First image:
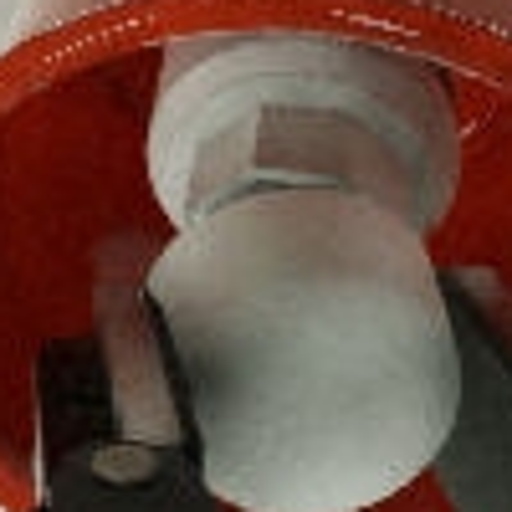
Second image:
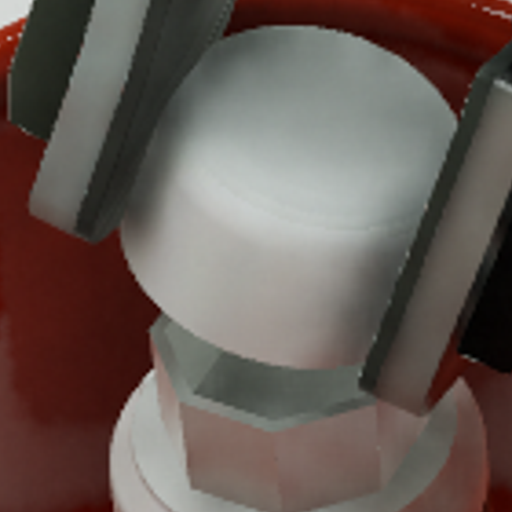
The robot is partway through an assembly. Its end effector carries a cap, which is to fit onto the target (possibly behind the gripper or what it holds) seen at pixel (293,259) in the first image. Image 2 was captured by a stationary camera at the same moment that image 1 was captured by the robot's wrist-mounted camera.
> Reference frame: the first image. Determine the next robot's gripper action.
Tilt the cap's back end 14.2° to the left and 6.6° further from the camera, pivoting on its leading end. Shift the cap 2 mm further from the camera. Then guide it straight on.
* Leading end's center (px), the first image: (286, 315)
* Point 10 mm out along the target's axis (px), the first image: (287, 321)
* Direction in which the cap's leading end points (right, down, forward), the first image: [-0.06, -0.46, 0.88]
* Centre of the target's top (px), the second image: (287, 333)
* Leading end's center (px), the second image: (285, 243)
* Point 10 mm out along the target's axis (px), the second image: (279, 260)
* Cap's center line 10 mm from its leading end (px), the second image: (307, 170)
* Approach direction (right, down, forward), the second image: [0.03, 0.72, 0.69]
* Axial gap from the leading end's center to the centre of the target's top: 11 mm
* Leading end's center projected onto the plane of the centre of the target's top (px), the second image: (293, 322)
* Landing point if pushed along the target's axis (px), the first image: (293, 248)
